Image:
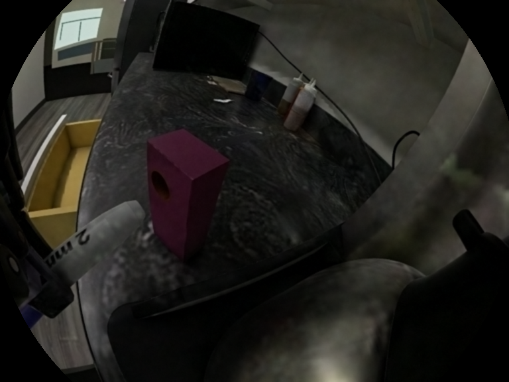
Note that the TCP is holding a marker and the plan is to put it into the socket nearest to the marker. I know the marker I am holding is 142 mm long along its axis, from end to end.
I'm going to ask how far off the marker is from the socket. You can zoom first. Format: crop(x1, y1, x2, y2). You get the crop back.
crop(40, 140, 250, 350)
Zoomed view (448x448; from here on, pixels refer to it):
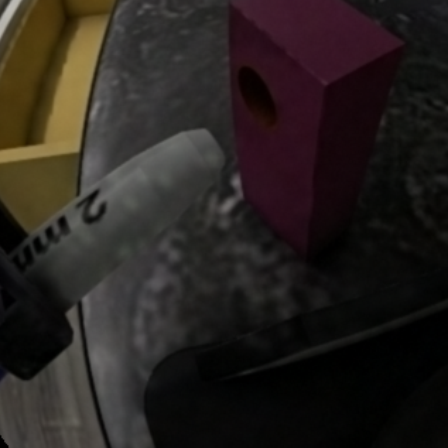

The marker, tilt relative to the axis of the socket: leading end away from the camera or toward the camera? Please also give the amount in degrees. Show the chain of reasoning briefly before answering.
If it were straight, the marker would be seen about 74° from end-on
It's seen about 78° from end-on
Its rear end leans 78 - 74 = 4° away from the camera, so its leading end points toward the camera
Answer: toward, 4°

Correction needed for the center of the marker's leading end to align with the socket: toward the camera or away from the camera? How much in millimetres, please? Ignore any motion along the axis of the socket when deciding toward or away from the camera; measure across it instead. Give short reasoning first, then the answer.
Leading end at (215, 144), socket at (256, 97)
Gap along the axis ≈ 23.3 mm
Pushed straight in, it lands at (280, 106)
Its miss has a component of 17.6 px toward the camera
Scale that way ≈ 1.39 px/mm
Offset = 17.6 / 1.39 = 12.7 mm
Answer: away, 12.7 mm

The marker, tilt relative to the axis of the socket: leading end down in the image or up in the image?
up
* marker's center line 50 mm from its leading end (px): (70, 257)
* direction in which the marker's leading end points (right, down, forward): [0.52, -0.50, 0.70]
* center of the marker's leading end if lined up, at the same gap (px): (195, 131)
